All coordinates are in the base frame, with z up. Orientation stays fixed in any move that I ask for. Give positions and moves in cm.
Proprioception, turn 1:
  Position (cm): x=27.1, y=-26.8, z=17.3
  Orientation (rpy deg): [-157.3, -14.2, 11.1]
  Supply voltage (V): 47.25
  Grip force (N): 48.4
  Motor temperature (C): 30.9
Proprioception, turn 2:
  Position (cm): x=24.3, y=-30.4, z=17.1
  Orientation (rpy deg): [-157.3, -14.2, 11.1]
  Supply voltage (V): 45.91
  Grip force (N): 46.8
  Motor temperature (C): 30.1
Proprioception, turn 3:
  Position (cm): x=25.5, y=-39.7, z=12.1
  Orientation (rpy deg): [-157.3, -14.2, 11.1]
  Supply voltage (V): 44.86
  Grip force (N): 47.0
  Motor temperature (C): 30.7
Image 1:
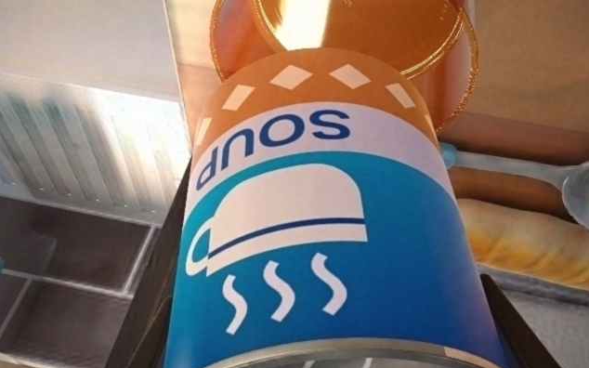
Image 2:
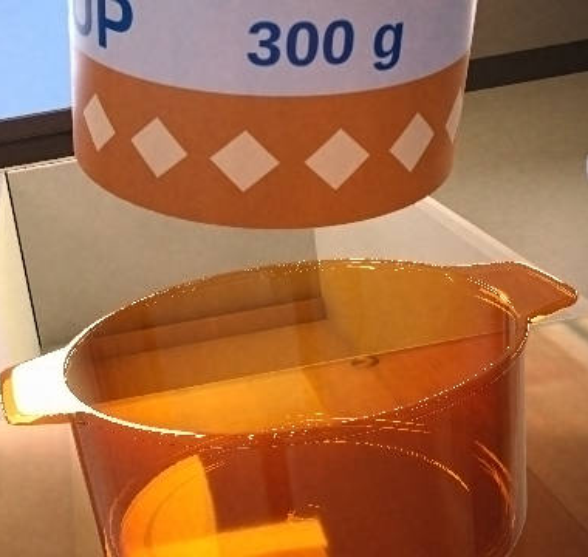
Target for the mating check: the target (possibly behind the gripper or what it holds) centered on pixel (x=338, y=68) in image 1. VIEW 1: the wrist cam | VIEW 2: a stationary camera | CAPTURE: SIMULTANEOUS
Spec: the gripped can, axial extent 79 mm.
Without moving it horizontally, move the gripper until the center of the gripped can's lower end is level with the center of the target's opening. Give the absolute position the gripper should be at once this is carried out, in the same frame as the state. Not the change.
x=25.5, y=-39.7, z=8.6
